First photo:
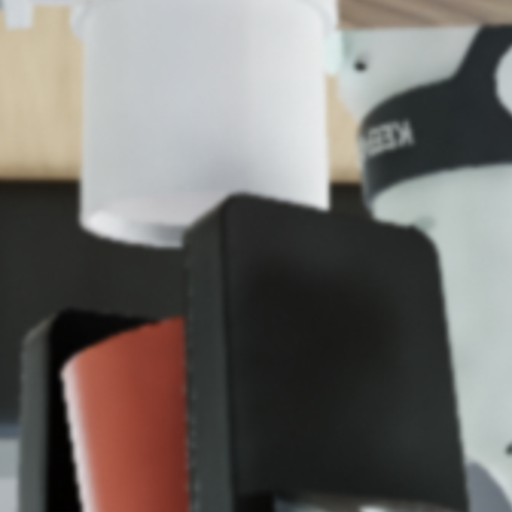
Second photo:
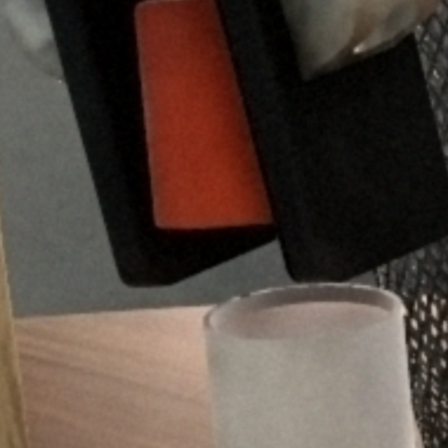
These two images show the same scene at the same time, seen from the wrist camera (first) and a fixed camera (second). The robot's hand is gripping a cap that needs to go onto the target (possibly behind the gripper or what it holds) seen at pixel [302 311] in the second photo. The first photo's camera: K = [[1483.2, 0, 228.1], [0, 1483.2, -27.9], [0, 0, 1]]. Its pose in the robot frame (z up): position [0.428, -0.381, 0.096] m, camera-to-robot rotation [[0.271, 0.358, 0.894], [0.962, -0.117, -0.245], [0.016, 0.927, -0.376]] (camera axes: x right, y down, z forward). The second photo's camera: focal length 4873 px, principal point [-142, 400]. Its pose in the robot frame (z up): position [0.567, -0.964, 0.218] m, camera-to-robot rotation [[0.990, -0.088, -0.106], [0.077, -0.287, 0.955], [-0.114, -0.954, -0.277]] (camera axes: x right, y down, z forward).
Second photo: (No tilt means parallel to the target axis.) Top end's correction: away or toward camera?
toward

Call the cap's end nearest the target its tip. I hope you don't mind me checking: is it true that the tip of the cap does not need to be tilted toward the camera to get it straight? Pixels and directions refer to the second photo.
Yes

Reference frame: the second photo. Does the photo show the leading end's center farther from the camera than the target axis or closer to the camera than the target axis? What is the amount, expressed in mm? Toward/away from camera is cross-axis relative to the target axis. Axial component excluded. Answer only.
Farther, 1.4 mm

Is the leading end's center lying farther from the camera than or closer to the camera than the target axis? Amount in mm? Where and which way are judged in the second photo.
Farther, 1.4 mm
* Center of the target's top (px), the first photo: [205, 222]
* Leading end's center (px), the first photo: [212, 343]
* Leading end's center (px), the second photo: [270, 214]
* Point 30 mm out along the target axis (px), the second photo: [279, 58]
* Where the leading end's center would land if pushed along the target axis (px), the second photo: [279, 310]
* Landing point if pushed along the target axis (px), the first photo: [211, 215]
